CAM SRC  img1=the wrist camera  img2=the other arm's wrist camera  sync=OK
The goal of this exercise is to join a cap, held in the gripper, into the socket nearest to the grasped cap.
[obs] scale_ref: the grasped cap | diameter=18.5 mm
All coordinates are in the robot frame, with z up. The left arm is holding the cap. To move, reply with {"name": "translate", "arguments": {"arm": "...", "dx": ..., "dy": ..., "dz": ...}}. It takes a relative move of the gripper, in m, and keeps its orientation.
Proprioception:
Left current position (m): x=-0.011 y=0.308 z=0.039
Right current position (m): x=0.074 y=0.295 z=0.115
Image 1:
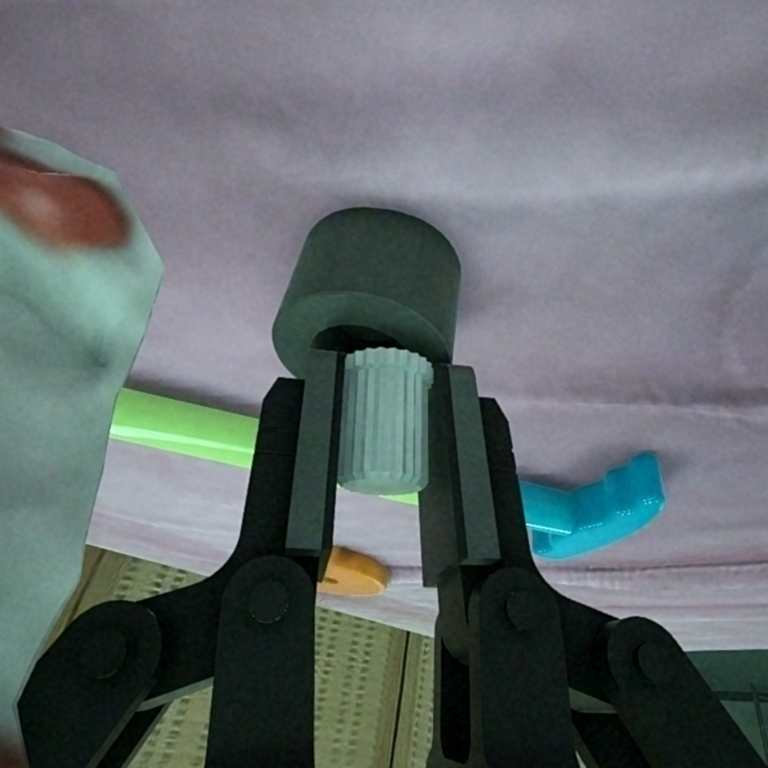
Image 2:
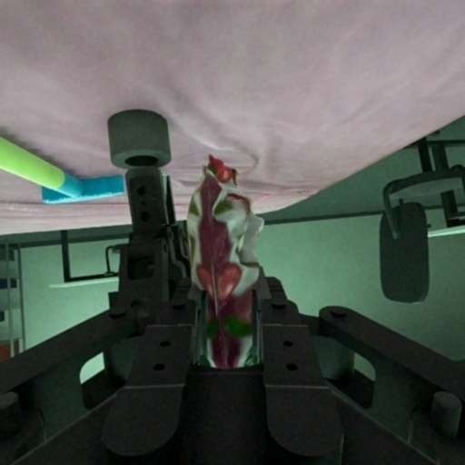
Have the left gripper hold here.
{"name": "translate", "arguments": {"arm": "left", "dx": 0.000, "dy": 0.000, "dz": 0.000}}
